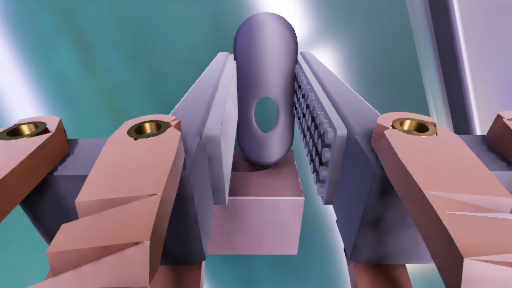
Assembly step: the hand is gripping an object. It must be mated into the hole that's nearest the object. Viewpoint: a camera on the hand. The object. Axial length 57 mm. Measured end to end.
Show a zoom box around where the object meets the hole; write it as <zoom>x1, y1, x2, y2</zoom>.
<zoom>150, 0, 410, 260</zoom>
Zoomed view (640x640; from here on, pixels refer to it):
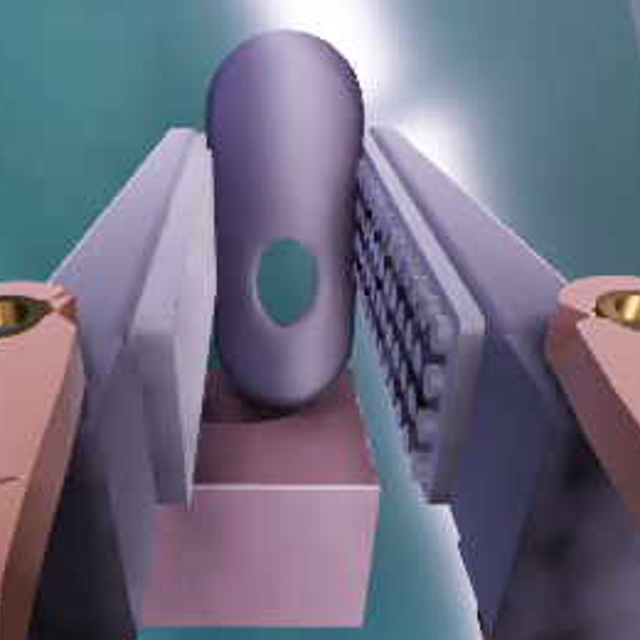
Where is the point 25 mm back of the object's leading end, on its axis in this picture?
[284, 256]
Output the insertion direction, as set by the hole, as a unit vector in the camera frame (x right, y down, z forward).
[-0.01, 0.86, 0.50]
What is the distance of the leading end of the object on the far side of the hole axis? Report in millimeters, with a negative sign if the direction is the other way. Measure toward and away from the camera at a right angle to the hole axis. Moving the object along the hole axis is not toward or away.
-5
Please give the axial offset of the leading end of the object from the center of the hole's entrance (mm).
6
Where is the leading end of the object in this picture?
[283, 401]
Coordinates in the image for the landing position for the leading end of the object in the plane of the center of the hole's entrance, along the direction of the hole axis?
[283, 427]
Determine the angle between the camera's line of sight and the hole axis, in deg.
55
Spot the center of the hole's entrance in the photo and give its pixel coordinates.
[233, 410]
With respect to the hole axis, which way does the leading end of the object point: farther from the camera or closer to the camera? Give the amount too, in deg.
11 deg closer
